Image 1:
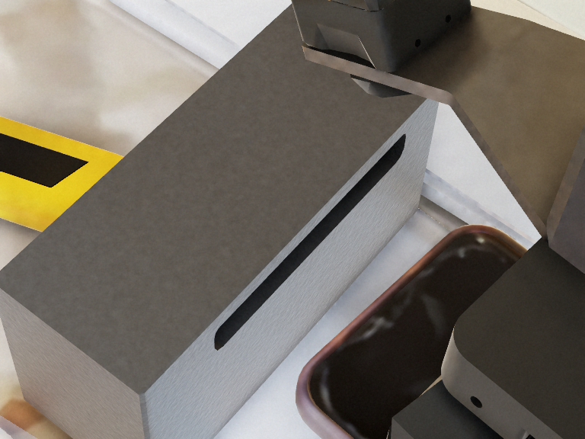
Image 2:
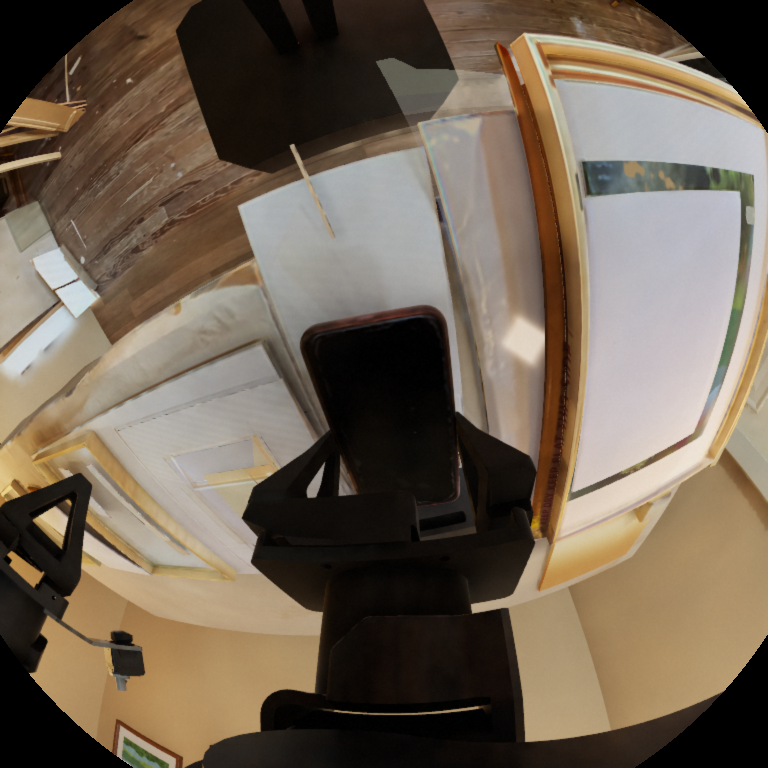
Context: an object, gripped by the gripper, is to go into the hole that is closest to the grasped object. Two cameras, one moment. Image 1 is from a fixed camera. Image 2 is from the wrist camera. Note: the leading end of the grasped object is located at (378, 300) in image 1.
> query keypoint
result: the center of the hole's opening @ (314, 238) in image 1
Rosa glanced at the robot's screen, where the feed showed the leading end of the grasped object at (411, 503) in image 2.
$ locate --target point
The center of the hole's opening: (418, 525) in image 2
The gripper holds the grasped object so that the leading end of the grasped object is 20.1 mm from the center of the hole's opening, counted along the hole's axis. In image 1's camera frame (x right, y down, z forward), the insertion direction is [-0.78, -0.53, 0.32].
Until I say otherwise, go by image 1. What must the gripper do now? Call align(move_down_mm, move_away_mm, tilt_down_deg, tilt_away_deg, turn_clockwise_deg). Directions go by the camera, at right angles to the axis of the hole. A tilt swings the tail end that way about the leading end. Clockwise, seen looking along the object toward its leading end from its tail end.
align(-3.7, -8.0, -4, 2, -3)
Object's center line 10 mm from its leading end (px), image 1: (409, 325)
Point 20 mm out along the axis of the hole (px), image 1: (379, 283)
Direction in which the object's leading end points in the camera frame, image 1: [-0.73, -0.59, 0.35]
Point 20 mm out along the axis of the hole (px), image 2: (413, 513)
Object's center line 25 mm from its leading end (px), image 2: (407, 484)
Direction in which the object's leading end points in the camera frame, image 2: [0.20, 0.82, 0.54]
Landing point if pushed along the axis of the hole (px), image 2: (416, 516)
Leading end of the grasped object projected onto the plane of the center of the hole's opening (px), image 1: (314, 256)
